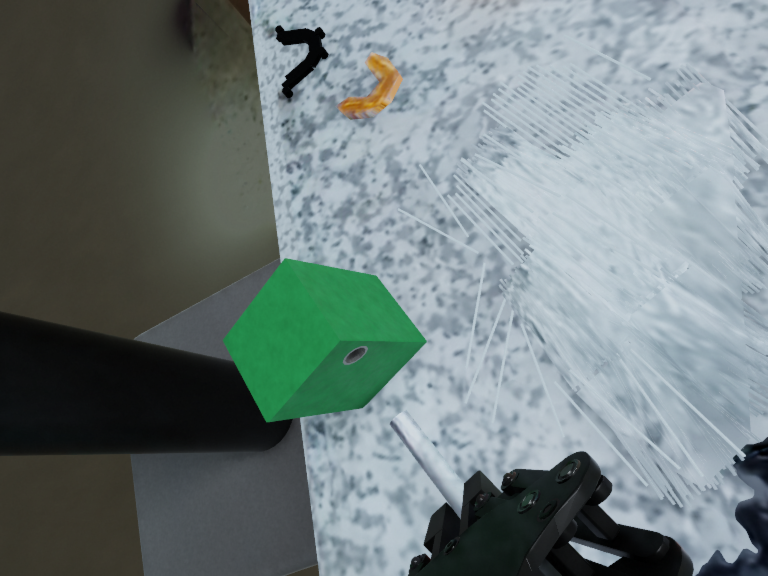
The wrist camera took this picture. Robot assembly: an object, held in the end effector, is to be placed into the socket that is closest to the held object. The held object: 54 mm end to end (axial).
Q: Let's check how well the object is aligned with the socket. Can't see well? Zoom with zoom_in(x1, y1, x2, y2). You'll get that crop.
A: zoom_in(260, 290, 500, 530)
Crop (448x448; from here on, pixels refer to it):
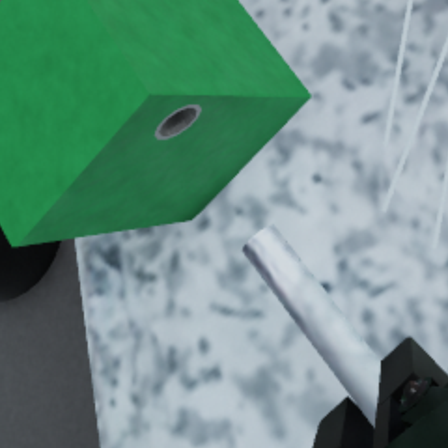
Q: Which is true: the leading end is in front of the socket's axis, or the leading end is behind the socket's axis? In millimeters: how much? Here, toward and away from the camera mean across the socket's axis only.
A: 4.5 mm in front
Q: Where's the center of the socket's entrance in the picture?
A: [178, 122]
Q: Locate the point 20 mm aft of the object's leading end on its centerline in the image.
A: [325, 326]
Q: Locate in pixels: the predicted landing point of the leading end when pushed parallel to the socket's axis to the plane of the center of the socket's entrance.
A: [174, 114]
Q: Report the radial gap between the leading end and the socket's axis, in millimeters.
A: 4.5
